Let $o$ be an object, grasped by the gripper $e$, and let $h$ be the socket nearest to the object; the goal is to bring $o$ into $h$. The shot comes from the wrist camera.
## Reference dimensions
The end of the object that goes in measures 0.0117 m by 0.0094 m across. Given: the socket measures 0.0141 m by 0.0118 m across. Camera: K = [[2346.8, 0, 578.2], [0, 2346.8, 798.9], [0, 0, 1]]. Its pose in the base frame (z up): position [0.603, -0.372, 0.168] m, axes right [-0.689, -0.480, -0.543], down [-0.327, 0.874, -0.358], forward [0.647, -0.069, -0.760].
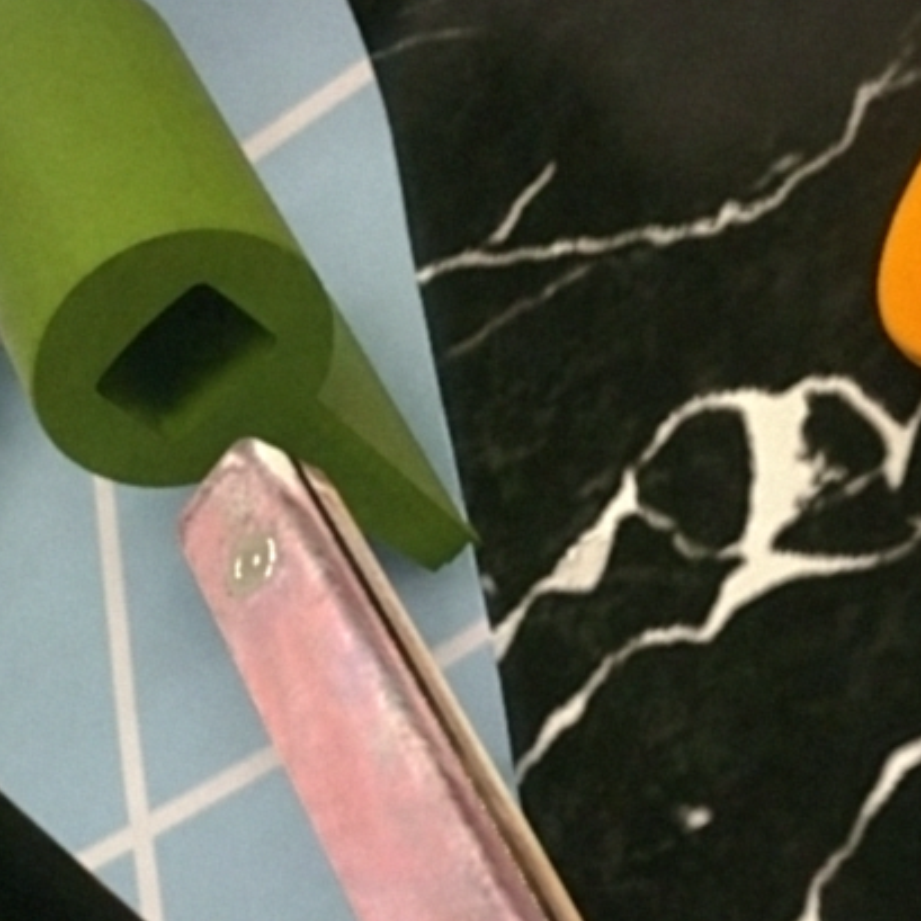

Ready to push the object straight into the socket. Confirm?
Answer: No. Roll the object 9° clockwise, as seen from its rear end. Then slide it straight in.

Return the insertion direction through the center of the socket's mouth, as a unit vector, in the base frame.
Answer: [0.89, -0.45, 0.00]

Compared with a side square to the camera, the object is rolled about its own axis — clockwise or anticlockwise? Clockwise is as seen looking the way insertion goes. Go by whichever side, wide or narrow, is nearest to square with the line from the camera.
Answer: anticlockwise

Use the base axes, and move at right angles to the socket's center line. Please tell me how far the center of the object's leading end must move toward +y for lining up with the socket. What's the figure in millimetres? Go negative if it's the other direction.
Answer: 0

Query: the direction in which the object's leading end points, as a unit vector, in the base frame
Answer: [0.90, -0.44, 0.00]

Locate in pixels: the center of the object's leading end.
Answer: [243, 489]

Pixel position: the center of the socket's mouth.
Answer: [187, 363]

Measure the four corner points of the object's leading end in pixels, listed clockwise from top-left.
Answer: [241, 423], [319, 461], [245, 553], [165, 519]

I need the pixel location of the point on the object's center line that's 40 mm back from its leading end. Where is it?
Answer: [415, 816]

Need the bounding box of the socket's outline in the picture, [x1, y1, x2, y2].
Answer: [85, 274, 285, 448]

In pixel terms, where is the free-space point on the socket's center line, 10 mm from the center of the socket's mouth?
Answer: [221, 430]

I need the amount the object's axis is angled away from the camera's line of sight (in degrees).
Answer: 42°

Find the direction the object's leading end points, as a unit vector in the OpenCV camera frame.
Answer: [-0.40, -0.68, 0.61]

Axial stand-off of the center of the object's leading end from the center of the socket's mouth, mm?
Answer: 18 mm

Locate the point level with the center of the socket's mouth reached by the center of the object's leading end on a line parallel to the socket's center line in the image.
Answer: [179, 365]

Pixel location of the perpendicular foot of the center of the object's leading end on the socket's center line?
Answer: [251, 488]

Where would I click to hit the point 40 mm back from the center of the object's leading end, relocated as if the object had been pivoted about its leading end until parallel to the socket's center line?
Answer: [412, 820]
